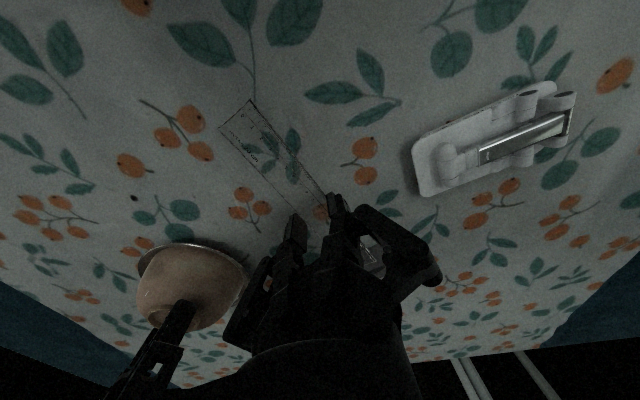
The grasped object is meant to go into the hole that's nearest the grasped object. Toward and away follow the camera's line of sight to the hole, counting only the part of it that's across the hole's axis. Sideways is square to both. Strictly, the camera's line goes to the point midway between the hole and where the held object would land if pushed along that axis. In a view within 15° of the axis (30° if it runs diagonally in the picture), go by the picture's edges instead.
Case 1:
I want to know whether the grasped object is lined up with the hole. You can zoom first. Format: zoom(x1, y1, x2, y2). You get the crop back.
zoom(280, 170, 410, 300)
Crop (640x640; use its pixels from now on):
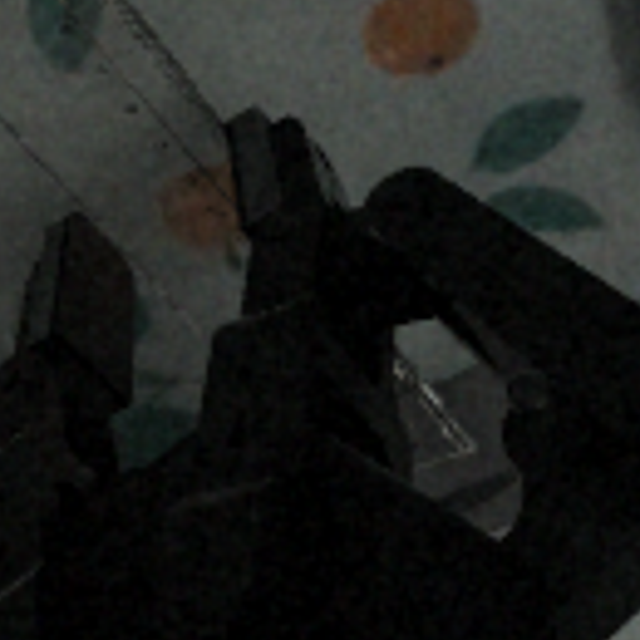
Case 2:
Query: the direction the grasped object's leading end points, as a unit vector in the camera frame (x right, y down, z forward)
[0.56, 0.68, 0.47]
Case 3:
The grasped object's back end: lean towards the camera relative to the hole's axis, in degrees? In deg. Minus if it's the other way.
1
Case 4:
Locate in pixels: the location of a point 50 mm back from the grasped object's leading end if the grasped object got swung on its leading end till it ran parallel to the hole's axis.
[314, 355]
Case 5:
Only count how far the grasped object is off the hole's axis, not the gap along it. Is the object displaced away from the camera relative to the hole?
Yes
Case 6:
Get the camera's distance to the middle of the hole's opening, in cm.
25.1 cm
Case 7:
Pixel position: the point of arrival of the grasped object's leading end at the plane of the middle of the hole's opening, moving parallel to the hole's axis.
[413, 474]
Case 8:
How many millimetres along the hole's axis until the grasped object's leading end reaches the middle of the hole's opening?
1.3 mm
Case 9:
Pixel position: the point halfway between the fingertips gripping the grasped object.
[177, 214]
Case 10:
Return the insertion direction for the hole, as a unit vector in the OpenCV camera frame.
[0.55, 0.70, 0.45]
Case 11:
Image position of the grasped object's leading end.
[410, 471]
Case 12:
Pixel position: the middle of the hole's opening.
[442, 508]
